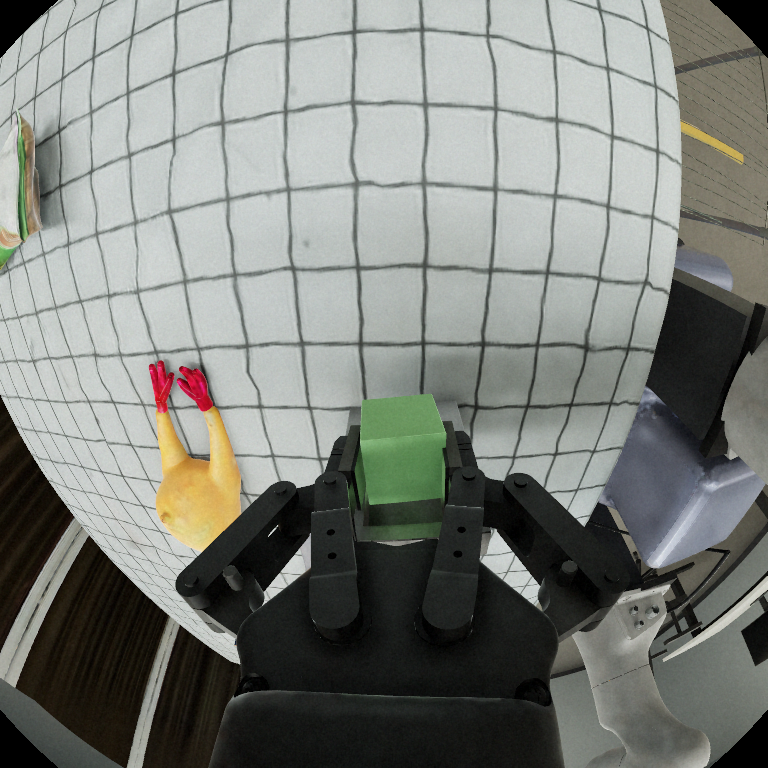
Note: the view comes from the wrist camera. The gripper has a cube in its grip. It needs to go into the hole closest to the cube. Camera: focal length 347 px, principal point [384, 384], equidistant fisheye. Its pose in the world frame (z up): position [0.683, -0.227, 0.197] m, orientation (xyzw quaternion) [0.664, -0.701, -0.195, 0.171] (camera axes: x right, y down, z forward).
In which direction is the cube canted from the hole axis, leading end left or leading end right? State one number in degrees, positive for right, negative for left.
-1
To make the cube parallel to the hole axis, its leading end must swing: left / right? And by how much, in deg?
1 degree right
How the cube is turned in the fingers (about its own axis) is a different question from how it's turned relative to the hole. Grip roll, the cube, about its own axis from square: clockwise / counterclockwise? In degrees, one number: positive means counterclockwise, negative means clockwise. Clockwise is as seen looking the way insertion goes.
6
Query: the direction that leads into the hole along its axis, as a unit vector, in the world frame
[-1.00, -0.04, 0.00]
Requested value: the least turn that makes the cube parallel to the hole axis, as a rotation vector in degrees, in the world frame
[0, -6, 1]
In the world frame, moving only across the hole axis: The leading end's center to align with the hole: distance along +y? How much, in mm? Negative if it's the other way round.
0.7
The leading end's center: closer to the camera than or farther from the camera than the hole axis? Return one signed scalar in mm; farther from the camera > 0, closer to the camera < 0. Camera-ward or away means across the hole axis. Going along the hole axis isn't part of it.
4.4
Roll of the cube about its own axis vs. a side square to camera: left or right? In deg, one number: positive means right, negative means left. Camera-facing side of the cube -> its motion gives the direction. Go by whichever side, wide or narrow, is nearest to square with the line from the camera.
2
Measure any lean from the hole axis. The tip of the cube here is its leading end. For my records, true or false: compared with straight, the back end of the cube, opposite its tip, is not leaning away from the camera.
False
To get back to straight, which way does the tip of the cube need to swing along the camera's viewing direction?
Away from the camera
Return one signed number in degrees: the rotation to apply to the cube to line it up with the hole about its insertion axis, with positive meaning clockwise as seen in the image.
3
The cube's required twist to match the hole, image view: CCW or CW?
CW
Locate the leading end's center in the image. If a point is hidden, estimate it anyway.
[404, 476]
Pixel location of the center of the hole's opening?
[403, 492]
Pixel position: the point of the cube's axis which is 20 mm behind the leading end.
[401, 443]
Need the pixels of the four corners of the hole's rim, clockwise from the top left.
[367, 466], [438, 461], [446, 521], [362, 526]
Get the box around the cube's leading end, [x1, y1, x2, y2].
[369, 452, 445, 505]
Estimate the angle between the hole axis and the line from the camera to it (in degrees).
42
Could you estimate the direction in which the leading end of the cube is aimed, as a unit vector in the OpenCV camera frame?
[0.08, 0.91, 0.41]
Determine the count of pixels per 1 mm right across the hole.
2.0
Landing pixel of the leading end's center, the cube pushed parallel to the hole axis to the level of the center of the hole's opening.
[404, 485]
